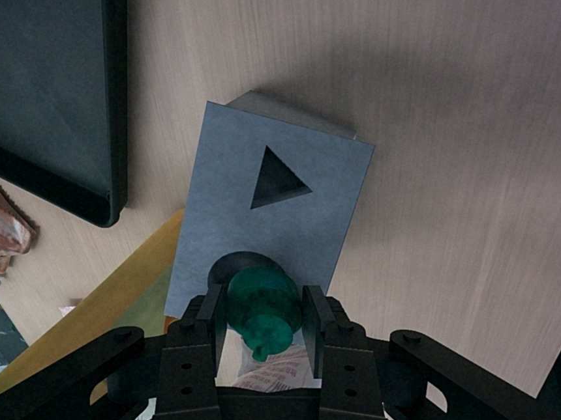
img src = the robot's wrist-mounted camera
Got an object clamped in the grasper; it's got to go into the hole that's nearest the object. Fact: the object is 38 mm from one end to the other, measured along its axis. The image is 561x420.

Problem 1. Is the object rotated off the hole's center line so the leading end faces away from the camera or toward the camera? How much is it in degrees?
toward, 1°
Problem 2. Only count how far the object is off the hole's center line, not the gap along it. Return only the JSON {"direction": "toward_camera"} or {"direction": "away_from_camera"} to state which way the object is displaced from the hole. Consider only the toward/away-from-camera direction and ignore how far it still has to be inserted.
{"direction": "away_from_camera"}
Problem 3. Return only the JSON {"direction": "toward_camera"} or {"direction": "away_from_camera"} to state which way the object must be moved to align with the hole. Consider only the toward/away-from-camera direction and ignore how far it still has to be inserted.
{"direction": "toward_camera"}
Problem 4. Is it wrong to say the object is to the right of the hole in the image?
No
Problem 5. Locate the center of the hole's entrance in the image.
[249, 285]
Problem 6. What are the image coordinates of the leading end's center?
[264, 295]
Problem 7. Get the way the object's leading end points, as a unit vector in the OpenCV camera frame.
[-0.01, -0.28, 0.96]
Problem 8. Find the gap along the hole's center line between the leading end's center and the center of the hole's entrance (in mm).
0 mm
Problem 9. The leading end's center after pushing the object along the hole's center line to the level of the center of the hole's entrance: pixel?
[264, 294]
